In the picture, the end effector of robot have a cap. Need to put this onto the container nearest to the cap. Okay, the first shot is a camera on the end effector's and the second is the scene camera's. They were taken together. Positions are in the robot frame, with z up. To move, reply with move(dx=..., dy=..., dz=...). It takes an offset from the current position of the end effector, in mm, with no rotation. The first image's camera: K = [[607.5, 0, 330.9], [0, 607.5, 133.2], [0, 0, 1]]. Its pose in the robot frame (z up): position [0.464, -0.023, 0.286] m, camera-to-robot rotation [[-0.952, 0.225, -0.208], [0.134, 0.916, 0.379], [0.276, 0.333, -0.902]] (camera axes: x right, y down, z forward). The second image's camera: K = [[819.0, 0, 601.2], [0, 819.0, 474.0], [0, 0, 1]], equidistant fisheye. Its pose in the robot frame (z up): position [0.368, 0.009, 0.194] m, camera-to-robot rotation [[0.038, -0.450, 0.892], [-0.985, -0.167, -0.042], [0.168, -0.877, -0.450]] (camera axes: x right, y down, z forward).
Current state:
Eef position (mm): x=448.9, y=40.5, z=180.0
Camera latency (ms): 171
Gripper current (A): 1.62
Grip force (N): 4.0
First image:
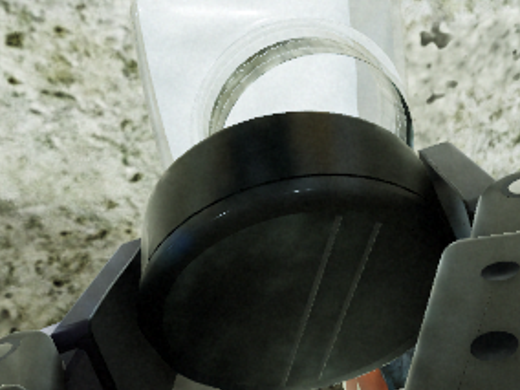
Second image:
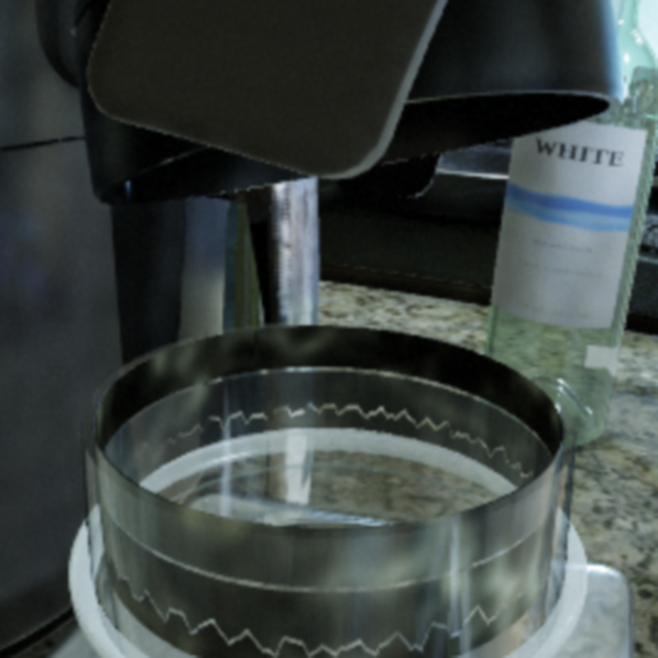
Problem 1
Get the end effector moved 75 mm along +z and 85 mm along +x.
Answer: move(dx=85.0, dy=0.0, dz=75.0)

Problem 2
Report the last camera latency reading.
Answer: 171 ms

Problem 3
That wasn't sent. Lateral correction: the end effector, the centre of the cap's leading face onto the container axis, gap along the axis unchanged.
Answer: move(dx=-12.3, dy=-2.7, dz=0.0)
